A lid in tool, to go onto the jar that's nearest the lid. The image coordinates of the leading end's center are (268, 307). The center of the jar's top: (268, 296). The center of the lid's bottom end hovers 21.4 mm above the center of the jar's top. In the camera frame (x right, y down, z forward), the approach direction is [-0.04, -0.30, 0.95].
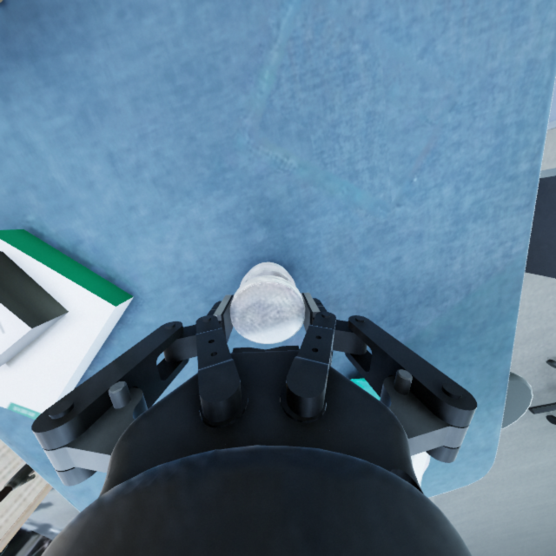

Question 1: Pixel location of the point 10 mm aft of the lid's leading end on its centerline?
(267, 314)
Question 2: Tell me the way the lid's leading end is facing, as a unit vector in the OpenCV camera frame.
[-0.04, -0.41, 0.91]
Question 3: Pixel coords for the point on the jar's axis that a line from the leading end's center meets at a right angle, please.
(267, 307)
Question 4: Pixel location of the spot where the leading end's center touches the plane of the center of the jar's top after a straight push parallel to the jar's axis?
(268, 296)
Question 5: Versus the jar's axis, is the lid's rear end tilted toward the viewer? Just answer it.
no
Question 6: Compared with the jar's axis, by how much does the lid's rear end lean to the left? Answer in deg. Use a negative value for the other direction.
0
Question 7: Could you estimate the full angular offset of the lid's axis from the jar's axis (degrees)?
7°
